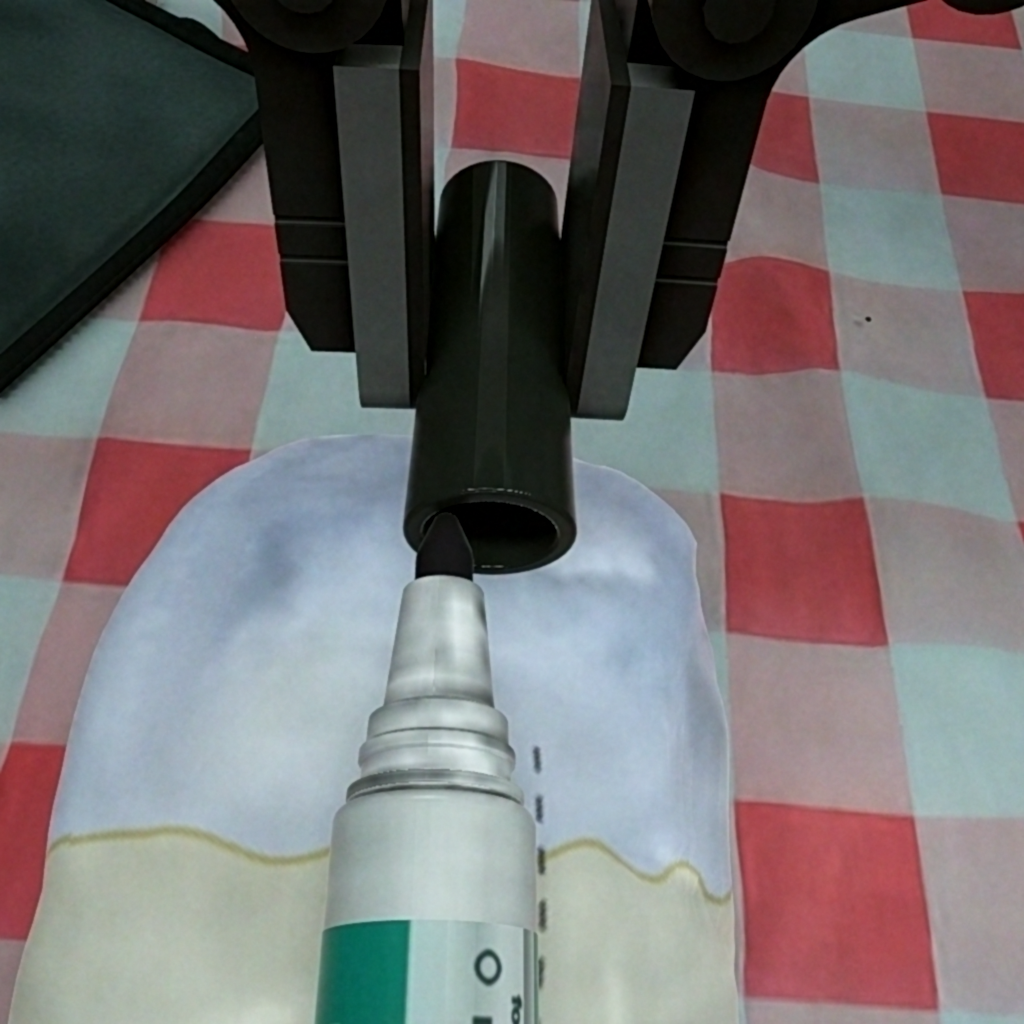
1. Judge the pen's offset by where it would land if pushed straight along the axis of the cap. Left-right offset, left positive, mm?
4 mm
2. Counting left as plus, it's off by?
4 mm
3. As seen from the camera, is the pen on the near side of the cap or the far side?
near
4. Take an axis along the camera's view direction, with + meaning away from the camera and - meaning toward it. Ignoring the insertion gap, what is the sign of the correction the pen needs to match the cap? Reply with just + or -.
+
